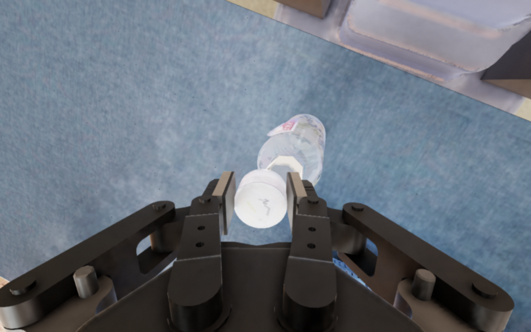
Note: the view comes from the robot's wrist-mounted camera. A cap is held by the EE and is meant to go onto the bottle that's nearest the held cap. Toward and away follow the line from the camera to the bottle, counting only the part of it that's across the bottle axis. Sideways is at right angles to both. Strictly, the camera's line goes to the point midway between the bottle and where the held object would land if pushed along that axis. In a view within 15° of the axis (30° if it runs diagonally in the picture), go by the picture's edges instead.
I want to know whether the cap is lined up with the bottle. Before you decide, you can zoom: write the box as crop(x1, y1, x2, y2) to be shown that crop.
crop(210, 120, 340, 250)
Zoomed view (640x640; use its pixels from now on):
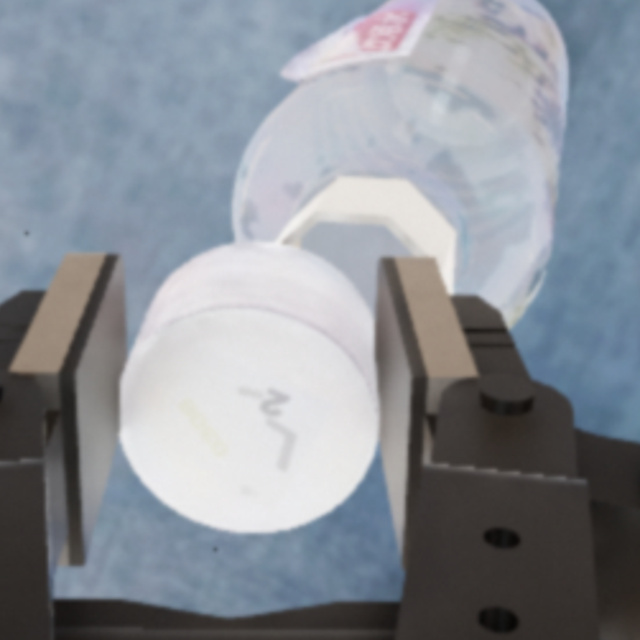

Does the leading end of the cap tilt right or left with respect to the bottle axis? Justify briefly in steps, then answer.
Leading end at (261, 346)
20 mm back along its center line: (246, 420)
If it were straight, that would be at (222, 410)
The difference has a component of 26.6 px right
At about 8.01 px/mm, that's 26.6 / 8.01 = 3.3 mm
Its rear end leans asin(3.3 / 20) = 9° that way, so its leading end points left
Answer: Left

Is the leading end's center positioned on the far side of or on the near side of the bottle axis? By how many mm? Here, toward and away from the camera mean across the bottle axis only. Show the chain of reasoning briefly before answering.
Leading end at (261, 346), bottle at (349, 298)
Gap along the axis ≈ 8.9 mm
Pushed straight on, it lands at (276, 322)
Its miss has a component of 57.1 px to the far side
Scale that way ≈ 6.26 px/mm
Offset = 57.1 / 6.26 = 9.1 mm
Answer: Far side, 9.1 mm

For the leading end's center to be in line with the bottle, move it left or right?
Right

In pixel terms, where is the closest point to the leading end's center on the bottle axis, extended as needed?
(338, 322)

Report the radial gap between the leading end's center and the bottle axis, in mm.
11.9 mm
